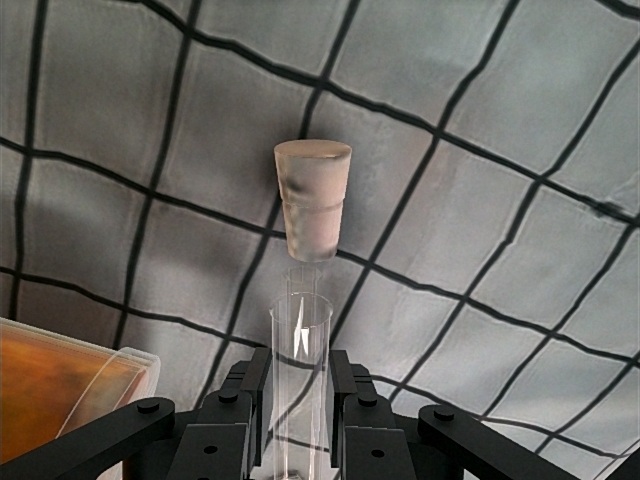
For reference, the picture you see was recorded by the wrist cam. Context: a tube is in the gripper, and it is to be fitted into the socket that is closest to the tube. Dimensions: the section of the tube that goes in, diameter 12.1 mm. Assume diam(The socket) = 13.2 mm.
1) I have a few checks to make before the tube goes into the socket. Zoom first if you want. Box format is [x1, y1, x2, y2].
[220, 230, 390, 400]
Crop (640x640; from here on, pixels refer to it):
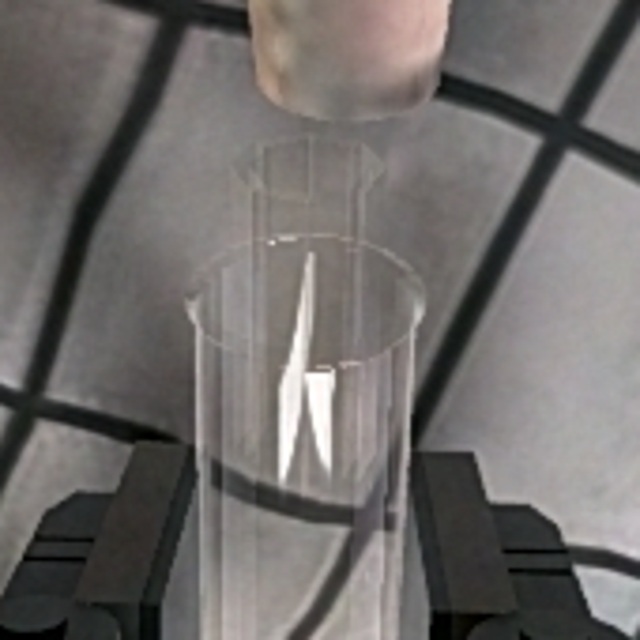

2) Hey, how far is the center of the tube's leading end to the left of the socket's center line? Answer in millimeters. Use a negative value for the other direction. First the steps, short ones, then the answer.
Leading end at (309, 165), socket at (348, 80)
Gap along the axis ≈ 8.2 mm
Pushed straight in, it lands at (308, 79)
Its miss has a component of 40.2 px to the left
Scale that way ≈ 12.27 px/mm
Offset = 40.2 / 12.27 = 3.3 mm
=> 3.3

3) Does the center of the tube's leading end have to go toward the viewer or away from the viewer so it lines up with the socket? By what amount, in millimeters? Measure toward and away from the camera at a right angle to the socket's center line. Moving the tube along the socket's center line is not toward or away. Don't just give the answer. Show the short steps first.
Leading end at (309, 165), socket at (348, 80)
Gap along the axis ≈ 8.2 mm
Pushed straight in, it lands at (308, 79)
Its miss has a component of 1.2 px away from the viewer
Scale that way ≈ 5.63 px/mm
Offset = 1.2 / 5.63 = 0.2 mm
=> 0.2 mm toward
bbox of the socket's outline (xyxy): [266, 45, 429, 118]
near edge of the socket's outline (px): (349, 119)
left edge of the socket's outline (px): (266, 80)
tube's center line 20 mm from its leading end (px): (305, 366)
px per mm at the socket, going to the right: 12.3
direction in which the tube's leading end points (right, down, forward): [0.03, -0.92, -0.39]
